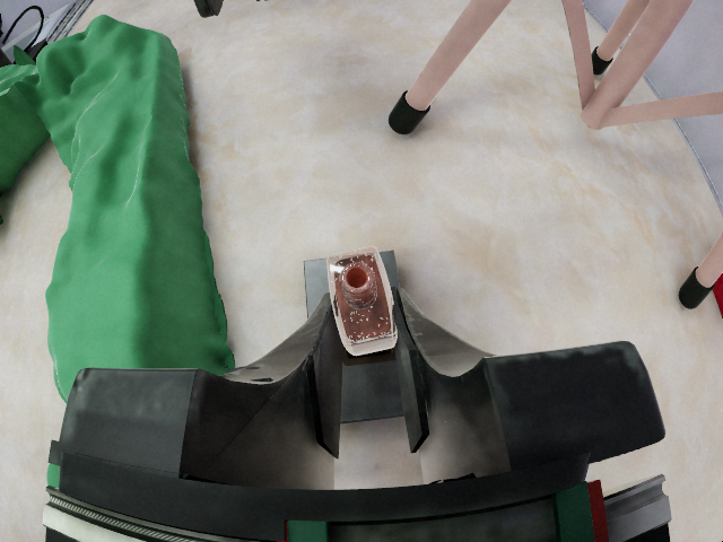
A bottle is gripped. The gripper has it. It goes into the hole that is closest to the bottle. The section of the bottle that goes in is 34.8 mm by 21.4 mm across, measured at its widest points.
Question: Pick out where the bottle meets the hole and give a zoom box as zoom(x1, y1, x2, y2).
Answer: zoom(260, 230, 420, 390)
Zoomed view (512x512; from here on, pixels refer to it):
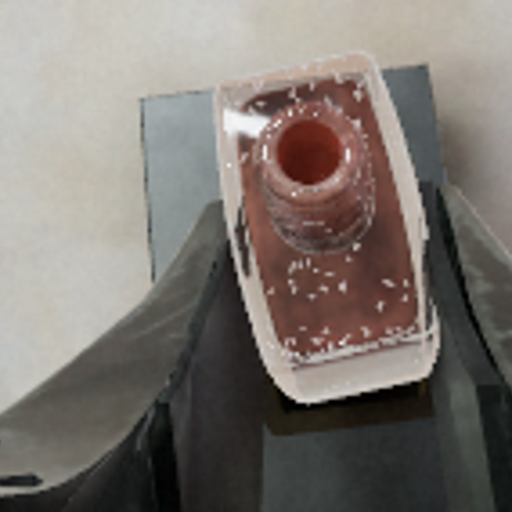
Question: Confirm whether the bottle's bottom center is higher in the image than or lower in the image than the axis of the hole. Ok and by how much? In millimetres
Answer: lower, 1.9 mm
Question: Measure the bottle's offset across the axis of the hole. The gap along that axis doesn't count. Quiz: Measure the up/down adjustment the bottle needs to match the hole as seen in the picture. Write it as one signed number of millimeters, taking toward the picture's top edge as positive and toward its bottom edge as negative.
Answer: +1.9 mm
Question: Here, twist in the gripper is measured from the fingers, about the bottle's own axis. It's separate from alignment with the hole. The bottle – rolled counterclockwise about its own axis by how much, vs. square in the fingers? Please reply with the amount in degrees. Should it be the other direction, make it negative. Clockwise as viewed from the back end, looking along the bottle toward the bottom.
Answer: 8
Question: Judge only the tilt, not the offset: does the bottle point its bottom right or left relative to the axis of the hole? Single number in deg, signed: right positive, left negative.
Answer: 3
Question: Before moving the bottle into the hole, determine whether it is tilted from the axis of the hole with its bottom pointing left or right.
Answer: right
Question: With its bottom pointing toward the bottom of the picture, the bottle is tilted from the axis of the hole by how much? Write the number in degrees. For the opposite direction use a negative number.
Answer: 3
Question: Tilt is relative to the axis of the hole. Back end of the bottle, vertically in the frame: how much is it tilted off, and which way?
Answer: 3°, up
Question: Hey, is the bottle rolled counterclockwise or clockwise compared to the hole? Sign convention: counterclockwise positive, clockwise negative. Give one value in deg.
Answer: 5
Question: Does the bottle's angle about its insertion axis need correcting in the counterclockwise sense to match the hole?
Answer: No.
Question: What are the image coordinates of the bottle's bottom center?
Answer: (339, 275)
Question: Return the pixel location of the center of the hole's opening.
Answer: (337, 275)
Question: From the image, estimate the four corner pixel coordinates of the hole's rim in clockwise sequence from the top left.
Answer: (242, 162), (401, 143), (437, 394), (268, 414)
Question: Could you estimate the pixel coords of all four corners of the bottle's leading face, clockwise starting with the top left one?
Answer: (245, 180), (386, 149), (440, 375), (289, 408)
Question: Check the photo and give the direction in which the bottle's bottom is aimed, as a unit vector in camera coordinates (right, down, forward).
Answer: [0.08, 0.39, 0.92]
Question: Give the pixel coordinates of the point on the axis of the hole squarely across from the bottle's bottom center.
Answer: (336, 261)
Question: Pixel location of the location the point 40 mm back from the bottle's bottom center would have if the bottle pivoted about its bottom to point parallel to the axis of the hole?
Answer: (335, 188)
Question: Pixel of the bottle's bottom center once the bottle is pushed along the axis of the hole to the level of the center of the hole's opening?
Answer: (340, 289)
